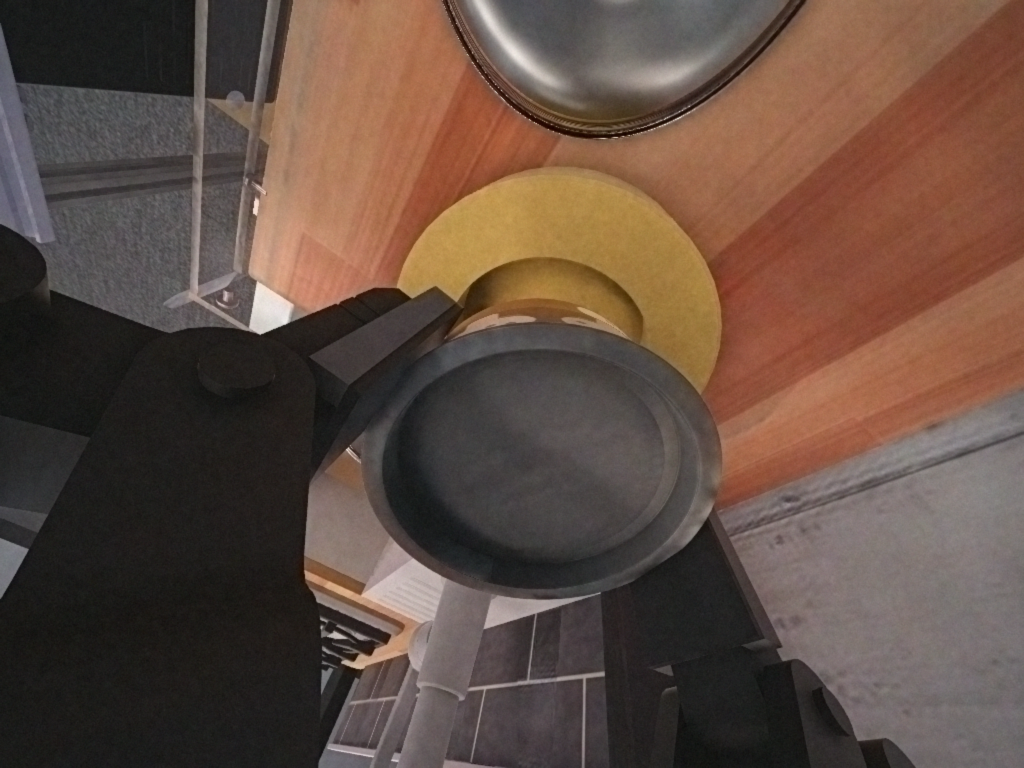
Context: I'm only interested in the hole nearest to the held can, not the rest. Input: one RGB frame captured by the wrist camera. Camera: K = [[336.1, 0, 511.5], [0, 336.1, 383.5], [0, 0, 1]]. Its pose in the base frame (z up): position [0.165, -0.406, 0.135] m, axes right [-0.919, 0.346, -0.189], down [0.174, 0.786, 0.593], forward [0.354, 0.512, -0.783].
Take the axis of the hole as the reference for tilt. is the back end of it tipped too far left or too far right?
right
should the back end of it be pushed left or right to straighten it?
left
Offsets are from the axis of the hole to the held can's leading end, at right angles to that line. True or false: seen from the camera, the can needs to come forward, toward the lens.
True
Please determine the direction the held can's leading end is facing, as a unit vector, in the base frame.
[0.19, 0.12, -0.97]
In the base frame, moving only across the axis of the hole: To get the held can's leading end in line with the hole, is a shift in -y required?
Yes
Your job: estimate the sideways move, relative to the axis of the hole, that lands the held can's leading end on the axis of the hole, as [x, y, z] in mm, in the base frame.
[0.3, -1.0, 0.0]
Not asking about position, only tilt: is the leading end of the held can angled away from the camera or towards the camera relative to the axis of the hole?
Away
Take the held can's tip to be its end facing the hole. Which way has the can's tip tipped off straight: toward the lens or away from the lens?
Away from the lens, by 11°.
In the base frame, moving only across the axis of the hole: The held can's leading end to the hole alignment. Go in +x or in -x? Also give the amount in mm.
+x, 0.3 mm
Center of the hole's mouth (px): [542, 359]
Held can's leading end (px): [534, 411]
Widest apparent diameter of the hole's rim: 204 px
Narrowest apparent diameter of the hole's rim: 173 px
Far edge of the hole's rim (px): [528, 429]
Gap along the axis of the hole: 24.6 mm
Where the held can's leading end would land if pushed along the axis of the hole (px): [544, 362]
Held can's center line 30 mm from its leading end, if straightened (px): [514, 508]
